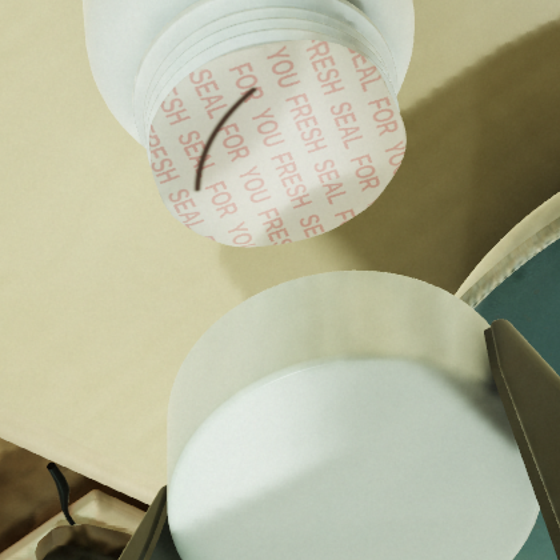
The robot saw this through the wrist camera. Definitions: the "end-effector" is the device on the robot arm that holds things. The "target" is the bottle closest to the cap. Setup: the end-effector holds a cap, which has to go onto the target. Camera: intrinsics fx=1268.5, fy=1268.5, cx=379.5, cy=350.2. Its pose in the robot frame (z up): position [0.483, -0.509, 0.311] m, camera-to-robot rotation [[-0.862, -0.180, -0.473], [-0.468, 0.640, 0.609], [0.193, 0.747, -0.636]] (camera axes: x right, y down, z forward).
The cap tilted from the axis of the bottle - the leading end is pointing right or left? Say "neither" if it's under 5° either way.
neither
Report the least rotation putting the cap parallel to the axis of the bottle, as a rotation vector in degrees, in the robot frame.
[-10, -10, 0]
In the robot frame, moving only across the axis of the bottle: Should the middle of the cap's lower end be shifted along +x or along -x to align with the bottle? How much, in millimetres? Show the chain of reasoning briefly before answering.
Move right ≈ -0.5 mm, along [-0.82, -0.57, 0.00]
Move to the far side ≈ -9.9 mm, along [-0.57, 0.82, 0.00]
x: -0.5 × -0.82 + -9.9 × -0.57 = 6.1 mm
Answer: +x, 6.1 mm
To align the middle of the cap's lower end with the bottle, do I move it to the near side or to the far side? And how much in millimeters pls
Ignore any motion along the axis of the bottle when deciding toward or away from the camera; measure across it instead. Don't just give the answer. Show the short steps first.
Leading end at (344, 417), bottle at (282, 153)
Gap along the axis ≈ 40.3 mm
Pushed straight on, it lands at (296, 203)
Its miss has a component of 51.6 px to the far side
Scale that way ≈ 5.22 px/mm
Offset = 51.6 / 5.22 = 9.9 mm
Answer: near side, 9.9 mm
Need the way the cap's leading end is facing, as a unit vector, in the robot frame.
[-0.17, 0.17, -0.97]
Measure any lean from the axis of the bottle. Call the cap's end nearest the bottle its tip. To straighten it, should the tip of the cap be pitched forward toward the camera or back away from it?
The tip should be pitched forward toward the camera.
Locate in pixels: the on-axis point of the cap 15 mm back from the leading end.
(357, 497)
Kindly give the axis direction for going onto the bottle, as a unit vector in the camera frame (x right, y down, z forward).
[-0.19, -0.75, 0.64]
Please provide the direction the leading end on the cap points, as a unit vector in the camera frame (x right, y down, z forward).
[-0.12, -0.58, 0.80]
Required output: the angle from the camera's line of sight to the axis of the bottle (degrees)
41°
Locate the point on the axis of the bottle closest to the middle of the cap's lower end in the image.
(330, 370)
